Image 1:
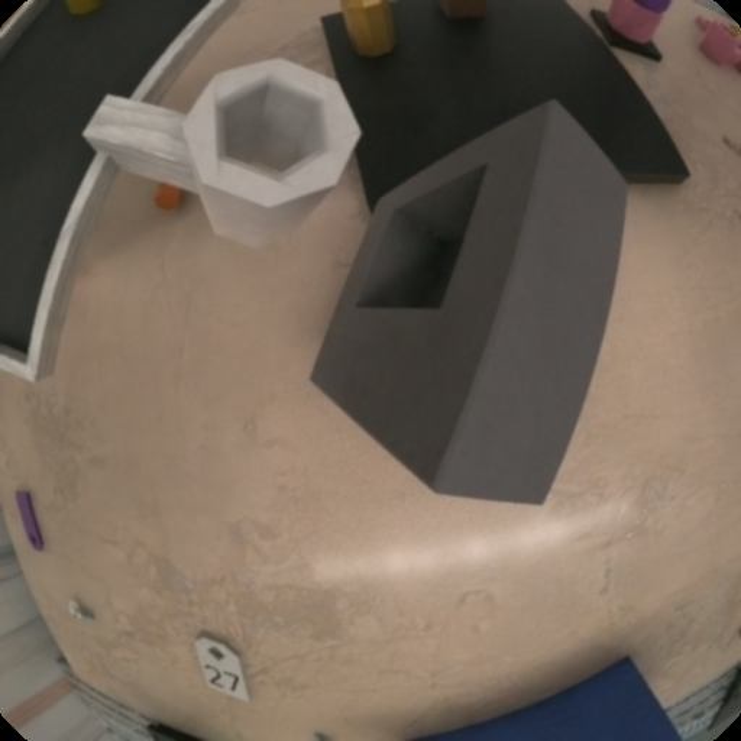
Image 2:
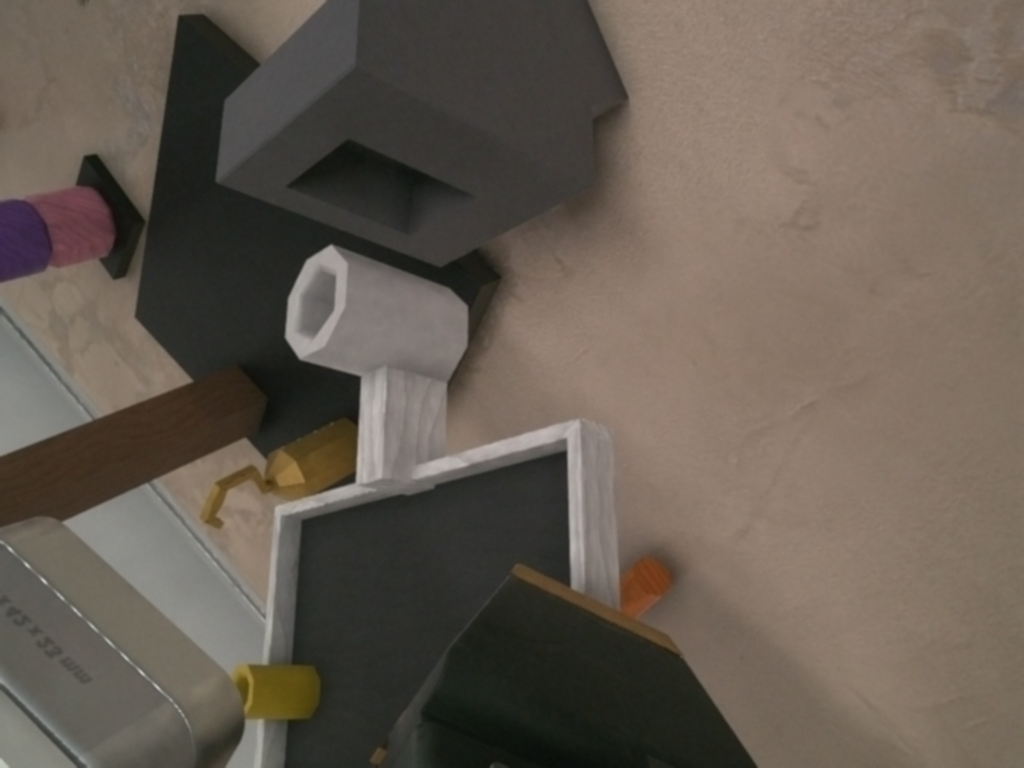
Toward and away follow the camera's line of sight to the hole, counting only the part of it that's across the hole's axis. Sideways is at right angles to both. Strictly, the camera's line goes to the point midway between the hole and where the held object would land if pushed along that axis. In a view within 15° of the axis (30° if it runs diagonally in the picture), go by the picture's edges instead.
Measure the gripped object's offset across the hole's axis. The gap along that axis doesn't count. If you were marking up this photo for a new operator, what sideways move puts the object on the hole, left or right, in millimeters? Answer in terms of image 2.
Left, 0.7 mm
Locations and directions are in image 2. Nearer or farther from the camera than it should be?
farther
